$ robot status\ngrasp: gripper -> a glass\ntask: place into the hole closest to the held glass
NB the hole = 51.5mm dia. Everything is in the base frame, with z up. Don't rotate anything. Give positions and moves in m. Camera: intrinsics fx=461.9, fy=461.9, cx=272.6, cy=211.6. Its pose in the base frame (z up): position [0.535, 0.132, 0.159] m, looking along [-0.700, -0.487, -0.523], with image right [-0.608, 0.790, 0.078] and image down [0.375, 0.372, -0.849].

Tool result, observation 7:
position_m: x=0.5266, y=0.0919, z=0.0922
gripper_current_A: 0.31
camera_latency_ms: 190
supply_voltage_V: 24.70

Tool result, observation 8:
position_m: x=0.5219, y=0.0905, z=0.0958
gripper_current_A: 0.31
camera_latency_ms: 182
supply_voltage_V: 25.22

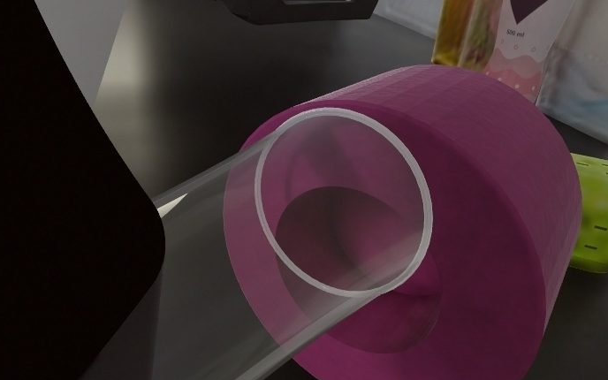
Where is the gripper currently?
x=0.5219, y=0.0905, z=0.0958
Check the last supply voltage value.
25.22 V
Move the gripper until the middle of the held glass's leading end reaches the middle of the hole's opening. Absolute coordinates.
x=0.5143, y=0.0944, z=0.0725
